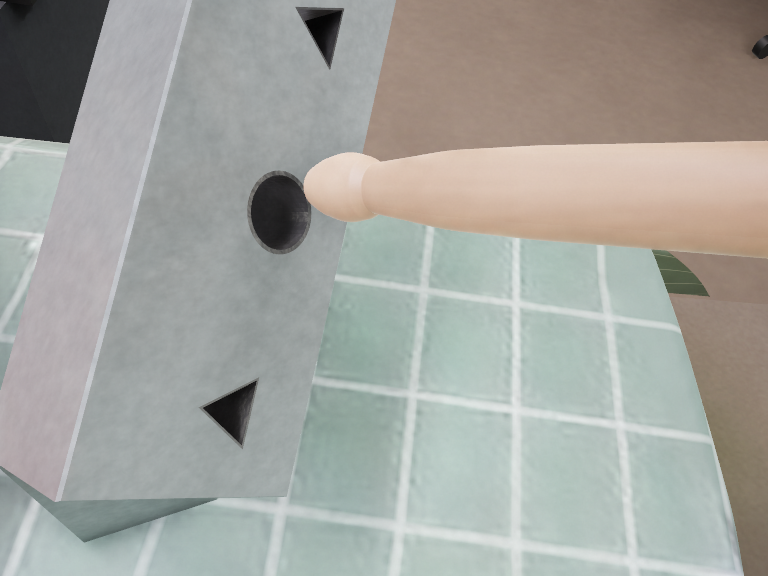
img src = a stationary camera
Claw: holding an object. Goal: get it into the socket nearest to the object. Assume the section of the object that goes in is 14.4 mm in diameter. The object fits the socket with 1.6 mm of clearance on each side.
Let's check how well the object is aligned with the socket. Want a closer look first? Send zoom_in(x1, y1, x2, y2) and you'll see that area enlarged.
zoom_in(190, 0, 560, 370)
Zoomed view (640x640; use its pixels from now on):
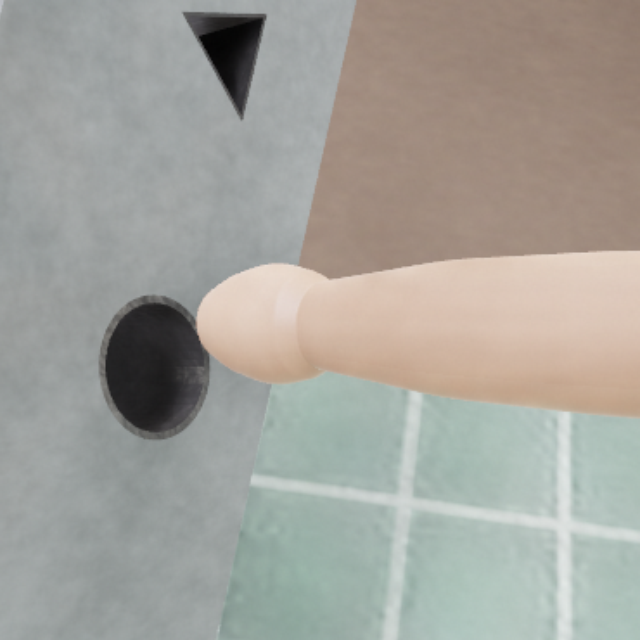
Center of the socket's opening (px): (157, 368)
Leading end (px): (214, 322)
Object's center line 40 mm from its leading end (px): (482, 330)
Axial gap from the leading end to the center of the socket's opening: 12.9 mm
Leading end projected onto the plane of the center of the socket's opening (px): (148, 324)
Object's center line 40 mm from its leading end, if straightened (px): (479, 313)
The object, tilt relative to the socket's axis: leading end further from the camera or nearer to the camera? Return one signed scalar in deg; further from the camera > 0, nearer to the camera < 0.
-1
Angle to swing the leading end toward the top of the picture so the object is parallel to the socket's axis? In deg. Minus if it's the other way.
-3
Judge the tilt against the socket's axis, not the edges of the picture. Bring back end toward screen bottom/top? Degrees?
Toward screen top, 3°
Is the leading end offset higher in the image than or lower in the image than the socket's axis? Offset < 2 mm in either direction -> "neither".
Higher
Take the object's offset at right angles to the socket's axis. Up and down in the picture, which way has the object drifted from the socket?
Up
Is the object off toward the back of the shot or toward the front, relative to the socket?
Toward the front
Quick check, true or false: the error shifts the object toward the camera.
True
